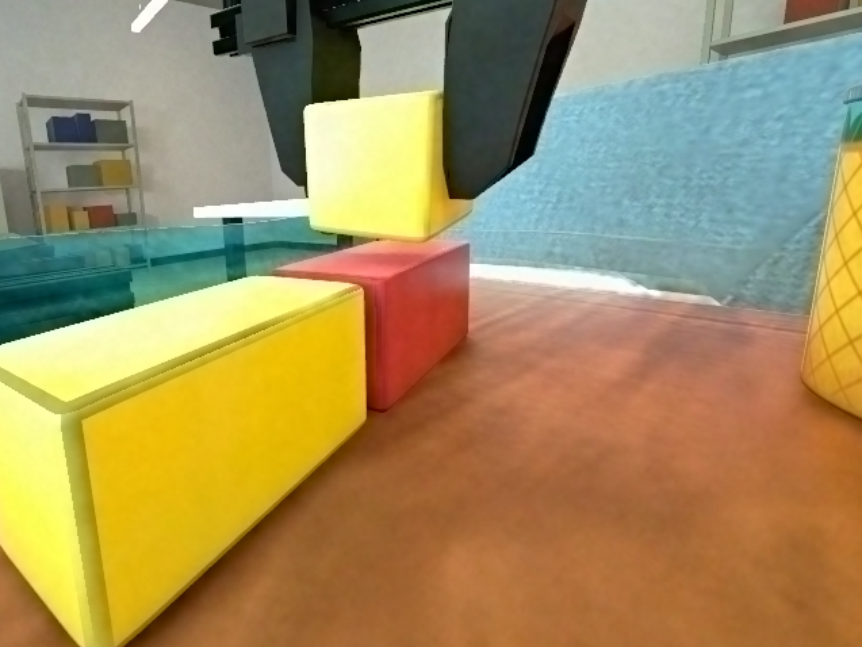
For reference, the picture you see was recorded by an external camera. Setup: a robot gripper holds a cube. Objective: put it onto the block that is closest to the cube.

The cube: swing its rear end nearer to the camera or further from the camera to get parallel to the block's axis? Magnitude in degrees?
10 deg further
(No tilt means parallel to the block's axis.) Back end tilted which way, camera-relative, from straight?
Toward the camera.
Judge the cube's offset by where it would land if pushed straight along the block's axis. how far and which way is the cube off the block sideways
3 mm right
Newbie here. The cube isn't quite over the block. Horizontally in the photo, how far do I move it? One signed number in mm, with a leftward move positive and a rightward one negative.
+3 mm
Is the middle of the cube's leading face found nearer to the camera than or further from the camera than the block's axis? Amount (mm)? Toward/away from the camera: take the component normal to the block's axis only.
Hard to tell from this view: somewhere between 14 mm nearer and 3 mm nearer. I'd look again from closer, or from another side.
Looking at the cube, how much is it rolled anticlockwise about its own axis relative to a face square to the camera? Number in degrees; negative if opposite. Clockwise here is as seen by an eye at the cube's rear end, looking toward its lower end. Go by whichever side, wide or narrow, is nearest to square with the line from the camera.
-26
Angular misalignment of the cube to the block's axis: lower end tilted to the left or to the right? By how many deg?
1 deg left
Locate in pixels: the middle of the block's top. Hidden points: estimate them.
(380, 253)
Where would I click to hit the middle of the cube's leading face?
(390, 222)
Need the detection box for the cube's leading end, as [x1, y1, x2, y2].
[306, 206, 475, 247]
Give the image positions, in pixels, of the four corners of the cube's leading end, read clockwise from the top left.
(306, 231), (365, 206), (475, 214), (426, 247)
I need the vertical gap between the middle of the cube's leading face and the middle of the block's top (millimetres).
9
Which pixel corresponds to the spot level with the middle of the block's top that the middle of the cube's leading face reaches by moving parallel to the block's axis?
(391, 257)
